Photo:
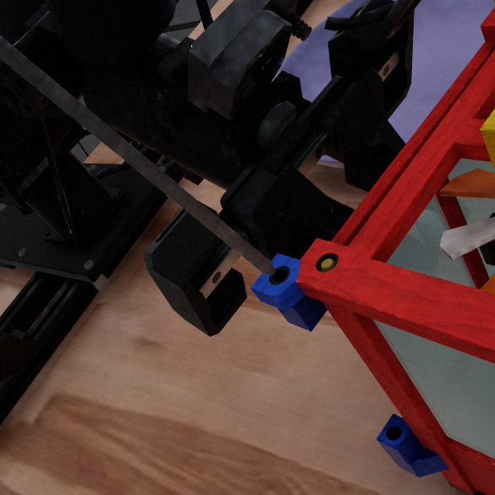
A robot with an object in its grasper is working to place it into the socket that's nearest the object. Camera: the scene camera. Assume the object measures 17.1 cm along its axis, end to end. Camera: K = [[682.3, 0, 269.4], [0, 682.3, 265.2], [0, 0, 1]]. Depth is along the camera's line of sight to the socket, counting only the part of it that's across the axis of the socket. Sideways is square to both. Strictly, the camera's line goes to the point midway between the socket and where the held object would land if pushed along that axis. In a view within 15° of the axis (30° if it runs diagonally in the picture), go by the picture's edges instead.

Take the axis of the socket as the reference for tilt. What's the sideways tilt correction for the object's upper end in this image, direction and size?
Right, 12°
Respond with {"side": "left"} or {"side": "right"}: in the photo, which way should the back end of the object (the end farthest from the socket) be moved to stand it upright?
{"side": "right"}
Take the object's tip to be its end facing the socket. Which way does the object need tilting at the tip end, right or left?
Left
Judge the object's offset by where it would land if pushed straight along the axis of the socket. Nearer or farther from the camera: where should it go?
farther
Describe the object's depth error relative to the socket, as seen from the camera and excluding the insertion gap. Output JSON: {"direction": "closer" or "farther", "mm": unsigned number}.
{"direction": "closer", "mm": 2.9}
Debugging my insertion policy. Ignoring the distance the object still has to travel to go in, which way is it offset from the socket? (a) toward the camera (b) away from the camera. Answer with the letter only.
a
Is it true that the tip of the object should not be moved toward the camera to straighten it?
Yes
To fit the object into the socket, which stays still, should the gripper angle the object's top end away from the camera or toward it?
Angle the top end 8 degrees toward the camera.
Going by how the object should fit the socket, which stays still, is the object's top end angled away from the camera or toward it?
The top end is angled 8 degrees away from the camera.
